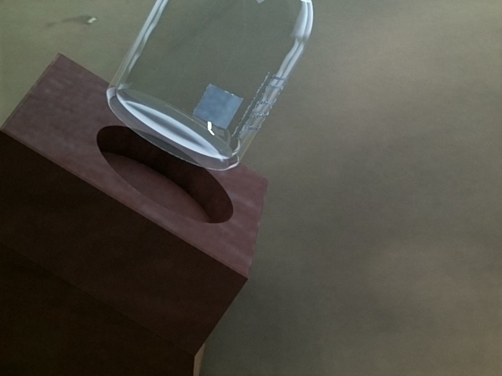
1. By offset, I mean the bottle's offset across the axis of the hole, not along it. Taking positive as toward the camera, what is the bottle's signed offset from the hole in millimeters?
-23 mm
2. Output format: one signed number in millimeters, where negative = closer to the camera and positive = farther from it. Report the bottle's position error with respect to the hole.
23
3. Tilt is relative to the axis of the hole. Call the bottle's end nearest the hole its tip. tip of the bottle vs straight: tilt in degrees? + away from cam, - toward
-6°
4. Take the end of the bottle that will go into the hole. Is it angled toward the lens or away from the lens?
Toward the lens
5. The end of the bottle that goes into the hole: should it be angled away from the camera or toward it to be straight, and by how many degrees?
Away from the camera, 6°
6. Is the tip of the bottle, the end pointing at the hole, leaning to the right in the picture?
Yes
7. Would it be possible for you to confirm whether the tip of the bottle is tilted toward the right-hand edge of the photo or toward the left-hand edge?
It is tilted toward the right-hand edge.
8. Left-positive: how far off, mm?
7 mm
